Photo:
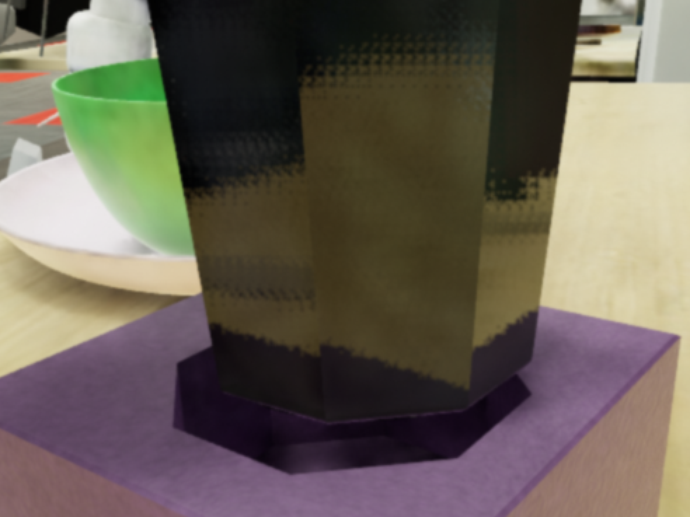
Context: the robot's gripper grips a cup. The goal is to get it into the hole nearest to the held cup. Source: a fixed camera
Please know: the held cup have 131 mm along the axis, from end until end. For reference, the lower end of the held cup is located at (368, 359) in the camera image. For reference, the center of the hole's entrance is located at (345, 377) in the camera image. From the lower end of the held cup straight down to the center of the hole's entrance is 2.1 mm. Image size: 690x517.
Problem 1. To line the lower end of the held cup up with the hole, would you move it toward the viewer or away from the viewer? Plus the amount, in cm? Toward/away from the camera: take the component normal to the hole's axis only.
0.27 cm toward

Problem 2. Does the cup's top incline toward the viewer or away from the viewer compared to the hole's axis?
Away

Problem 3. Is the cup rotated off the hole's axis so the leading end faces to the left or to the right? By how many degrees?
1° right
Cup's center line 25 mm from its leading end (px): (363, 213)
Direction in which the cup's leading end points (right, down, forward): [0.05, 0.94, 0.33]
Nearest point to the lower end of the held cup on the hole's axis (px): (344, 366)
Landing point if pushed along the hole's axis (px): (368, 370)
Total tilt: 3°
